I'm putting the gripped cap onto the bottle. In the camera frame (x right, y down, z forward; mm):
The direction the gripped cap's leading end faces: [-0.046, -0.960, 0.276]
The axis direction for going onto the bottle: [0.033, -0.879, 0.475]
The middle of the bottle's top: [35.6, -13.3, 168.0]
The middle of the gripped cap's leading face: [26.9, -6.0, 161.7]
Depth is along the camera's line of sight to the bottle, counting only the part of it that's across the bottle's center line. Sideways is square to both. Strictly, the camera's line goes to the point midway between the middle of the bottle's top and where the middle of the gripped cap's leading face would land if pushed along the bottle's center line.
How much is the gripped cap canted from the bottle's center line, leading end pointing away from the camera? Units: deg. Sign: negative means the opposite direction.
-13
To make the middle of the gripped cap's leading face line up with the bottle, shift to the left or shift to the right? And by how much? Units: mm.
Right, 7.8 mm
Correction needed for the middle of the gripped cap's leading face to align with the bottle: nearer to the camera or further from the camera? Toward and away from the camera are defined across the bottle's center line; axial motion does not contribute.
Further
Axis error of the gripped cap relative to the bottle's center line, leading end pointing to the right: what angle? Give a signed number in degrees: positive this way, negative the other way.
-2
